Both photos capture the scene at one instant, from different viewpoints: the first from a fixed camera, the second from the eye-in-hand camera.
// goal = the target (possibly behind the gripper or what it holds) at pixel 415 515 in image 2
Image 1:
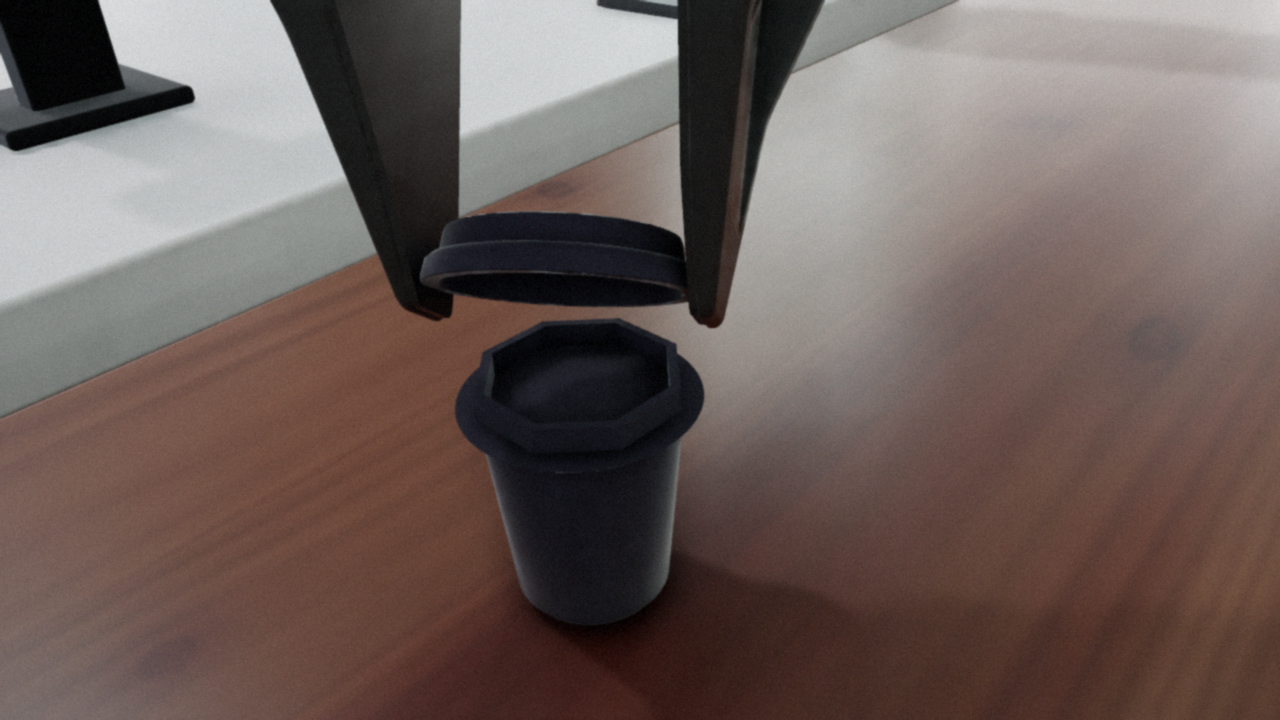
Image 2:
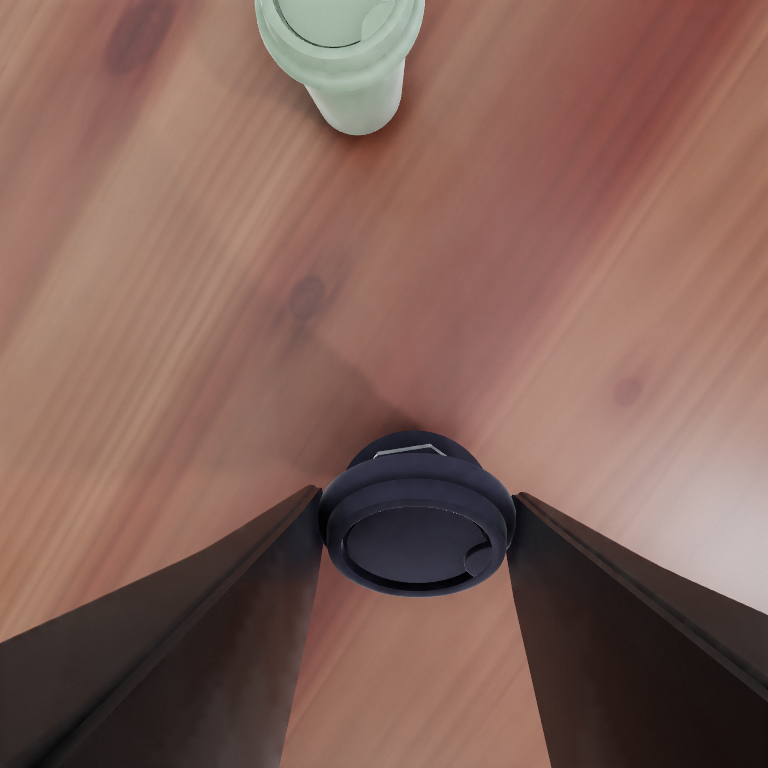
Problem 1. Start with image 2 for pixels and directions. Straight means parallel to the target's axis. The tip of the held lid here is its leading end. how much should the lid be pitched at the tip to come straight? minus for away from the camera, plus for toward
-35°
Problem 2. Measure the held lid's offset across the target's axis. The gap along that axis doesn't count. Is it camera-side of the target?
Yes.
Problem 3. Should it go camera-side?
No.
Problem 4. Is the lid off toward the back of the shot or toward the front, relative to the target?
Toward the front
